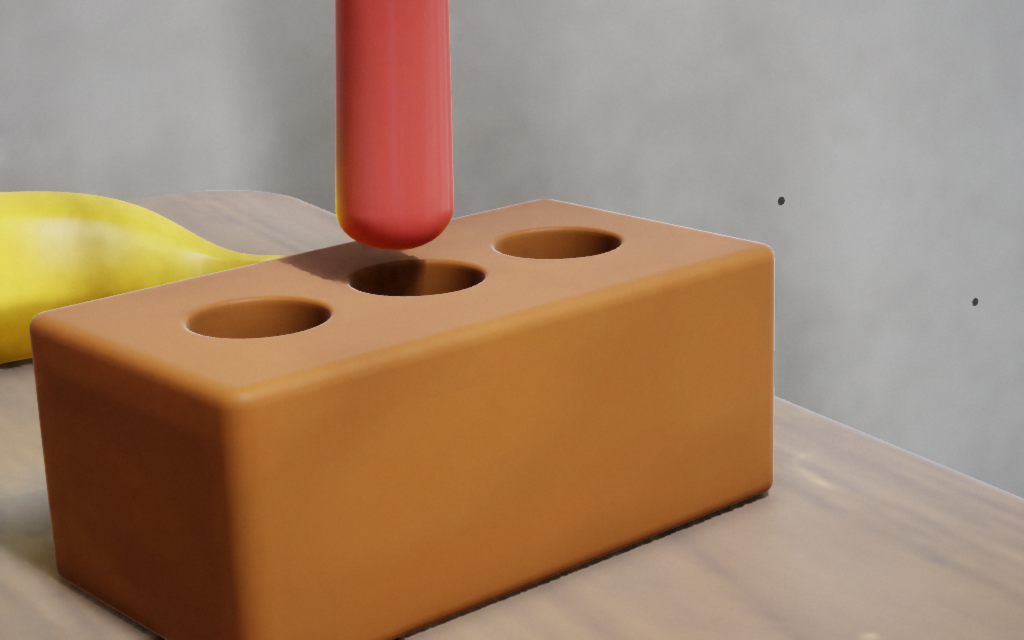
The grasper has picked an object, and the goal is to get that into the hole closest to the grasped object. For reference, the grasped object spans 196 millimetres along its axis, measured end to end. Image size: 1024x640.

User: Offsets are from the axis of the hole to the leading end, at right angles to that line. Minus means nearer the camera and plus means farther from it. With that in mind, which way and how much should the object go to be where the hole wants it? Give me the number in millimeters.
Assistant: -0.9 mm
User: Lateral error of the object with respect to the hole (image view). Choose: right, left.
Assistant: Left
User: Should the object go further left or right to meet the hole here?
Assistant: right
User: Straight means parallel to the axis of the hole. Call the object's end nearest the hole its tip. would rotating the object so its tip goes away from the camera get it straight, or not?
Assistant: yes
